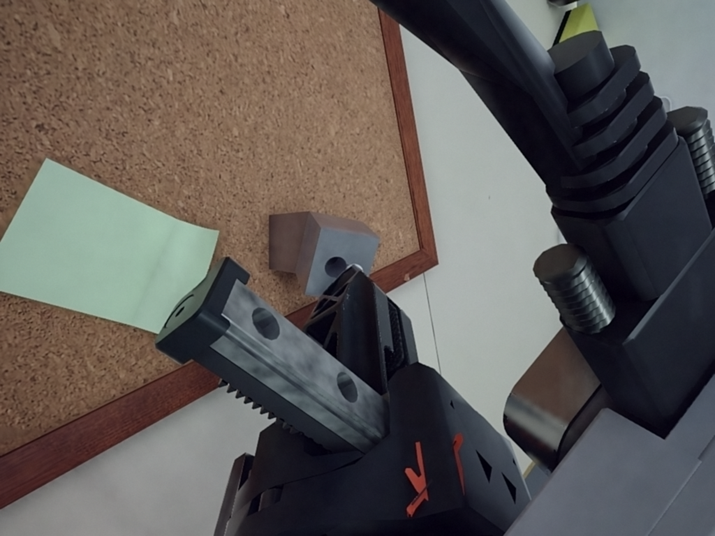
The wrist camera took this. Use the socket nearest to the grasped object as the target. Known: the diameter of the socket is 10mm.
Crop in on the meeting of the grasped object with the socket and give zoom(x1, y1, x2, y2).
zoom(280, 210, 380, 310)
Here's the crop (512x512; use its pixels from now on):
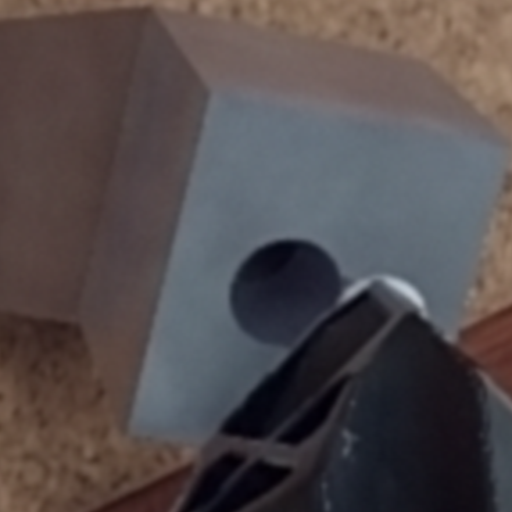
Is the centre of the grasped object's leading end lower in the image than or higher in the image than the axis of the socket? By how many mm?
higher, 1.0 mm
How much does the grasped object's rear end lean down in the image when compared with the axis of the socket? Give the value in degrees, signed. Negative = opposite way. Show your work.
Leading end at (342, 275)
10 mm back along its center line: (372, 315)
If it were straight, that would be at (374, 321)
The difference has a component of 6.0 px up in the image
At about 11.09 px/mm, that's 6.0 / 11.09 = 0.5 mm
Its rear end leans asin(0.5 / 10) = 3° that way, so its leading end points down in the image
Answer: -3
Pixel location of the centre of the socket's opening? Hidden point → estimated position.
(286, 292)
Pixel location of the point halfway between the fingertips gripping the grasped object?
(401, 341)
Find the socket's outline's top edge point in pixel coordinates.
(284, 238)
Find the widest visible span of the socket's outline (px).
117 px
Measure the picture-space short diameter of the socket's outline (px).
103 px
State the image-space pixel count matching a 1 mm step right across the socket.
11.4
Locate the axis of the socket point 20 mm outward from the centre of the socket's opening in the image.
(347, 391)
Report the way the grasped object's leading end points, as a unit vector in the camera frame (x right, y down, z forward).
[-0.27, -0.34, 0.90]
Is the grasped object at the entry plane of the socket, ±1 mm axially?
yes
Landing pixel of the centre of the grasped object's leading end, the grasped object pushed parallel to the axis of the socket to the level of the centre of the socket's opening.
(342, 275)
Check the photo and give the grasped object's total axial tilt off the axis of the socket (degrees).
3°
